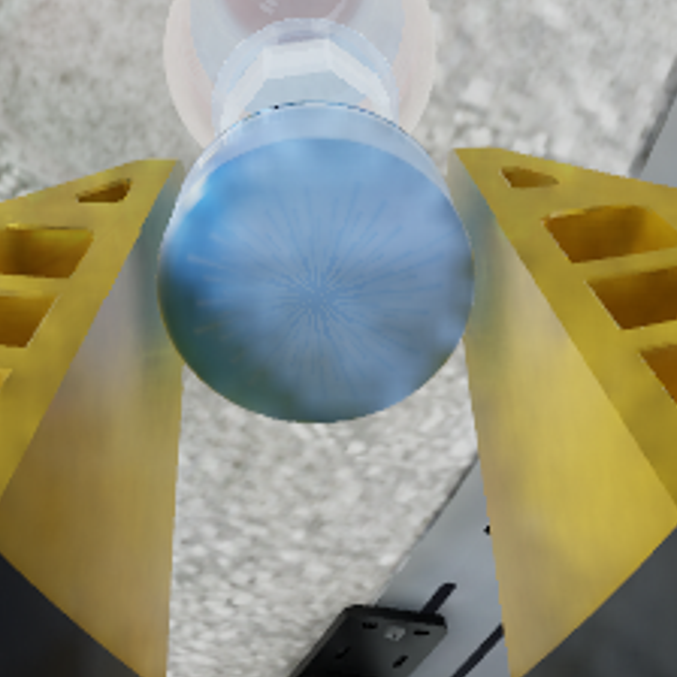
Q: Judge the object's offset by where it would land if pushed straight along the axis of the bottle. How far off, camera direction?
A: 1.8 mm too far from the camera.
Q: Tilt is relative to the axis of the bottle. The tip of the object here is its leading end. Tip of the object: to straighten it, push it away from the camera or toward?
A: Toward
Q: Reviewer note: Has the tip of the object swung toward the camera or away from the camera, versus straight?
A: The tip has swung 6° away from the camera.
